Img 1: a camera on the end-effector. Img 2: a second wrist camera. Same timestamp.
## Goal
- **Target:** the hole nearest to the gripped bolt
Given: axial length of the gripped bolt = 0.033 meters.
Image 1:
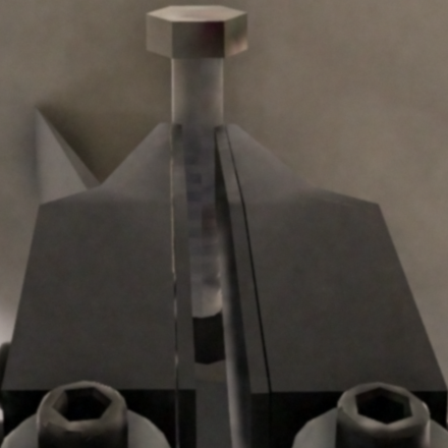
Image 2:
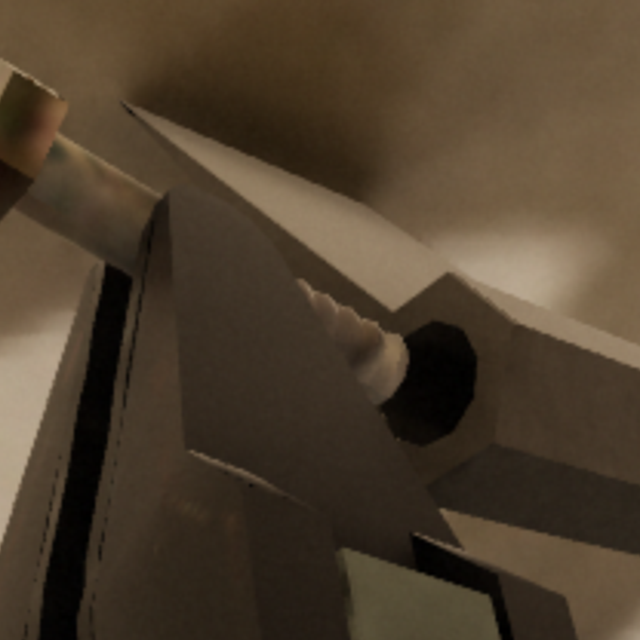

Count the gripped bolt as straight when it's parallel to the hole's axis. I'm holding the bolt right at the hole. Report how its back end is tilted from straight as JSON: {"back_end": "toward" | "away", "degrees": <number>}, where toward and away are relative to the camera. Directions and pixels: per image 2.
{"back_end": "away", "degrees": 12}
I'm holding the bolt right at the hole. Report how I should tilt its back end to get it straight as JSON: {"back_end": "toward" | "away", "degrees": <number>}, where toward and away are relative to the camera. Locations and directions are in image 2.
{"back_end": "toward", "degrees": 12}
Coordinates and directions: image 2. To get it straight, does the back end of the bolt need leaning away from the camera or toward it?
Toward the camera
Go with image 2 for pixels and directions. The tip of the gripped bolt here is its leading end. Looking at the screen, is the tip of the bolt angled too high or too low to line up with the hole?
Too low
